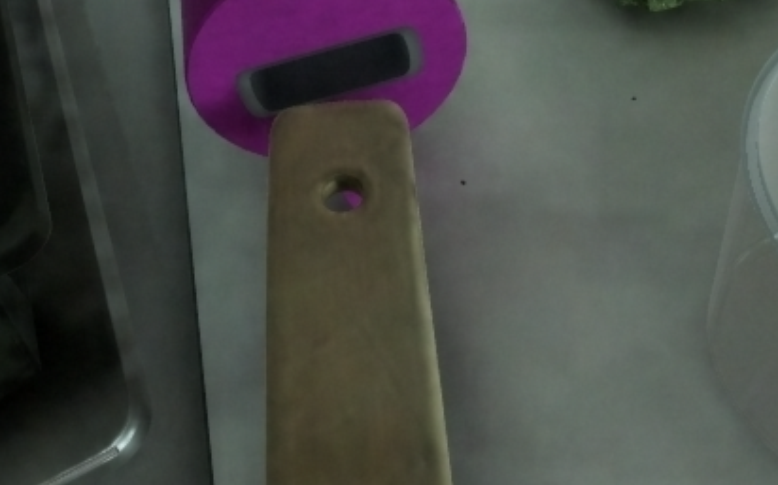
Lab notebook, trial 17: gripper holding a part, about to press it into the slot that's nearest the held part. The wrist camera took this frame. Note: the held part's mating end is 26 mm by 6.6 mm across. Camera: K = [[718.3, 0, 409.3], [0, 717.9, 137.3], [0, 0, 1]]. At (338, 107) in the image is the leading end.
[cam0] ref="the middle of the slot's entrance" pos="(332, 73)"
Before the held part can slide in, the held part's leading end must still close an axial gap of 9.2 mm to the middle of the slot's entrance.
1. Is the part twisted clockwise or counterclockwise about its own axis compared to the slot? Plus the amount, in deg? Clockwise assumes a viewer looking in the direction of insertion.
Clockwise, 7 degrees
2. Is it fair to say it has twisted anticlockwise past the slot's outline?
No
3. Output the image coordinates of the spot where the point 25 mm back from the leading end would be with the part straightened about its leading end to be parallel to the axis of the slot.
(364, 214)
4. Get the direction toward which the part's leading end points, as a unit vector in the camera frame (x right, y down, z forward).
[-0.09, -0.84, 0.54]
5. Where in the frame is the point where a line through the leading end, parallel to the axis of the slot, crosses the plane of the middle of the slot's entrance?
(331, 73)
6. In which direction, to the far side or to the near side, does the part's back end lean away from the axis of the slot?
Far side
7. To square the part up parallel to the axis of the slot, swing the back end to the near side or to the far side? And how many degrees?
Near side, 6 degrees
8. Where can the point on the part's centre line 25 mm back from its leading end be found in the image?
(344, 226)
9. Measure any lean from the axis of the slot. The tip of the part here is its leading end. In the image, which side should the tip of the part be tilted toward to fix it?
Left
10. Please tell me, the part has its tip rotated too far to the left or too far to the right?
Too far to the right.
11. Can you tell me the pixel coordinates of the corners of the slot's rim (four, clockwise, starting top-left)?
(244, 74), (404, 29), (413, 72), (264, 114)
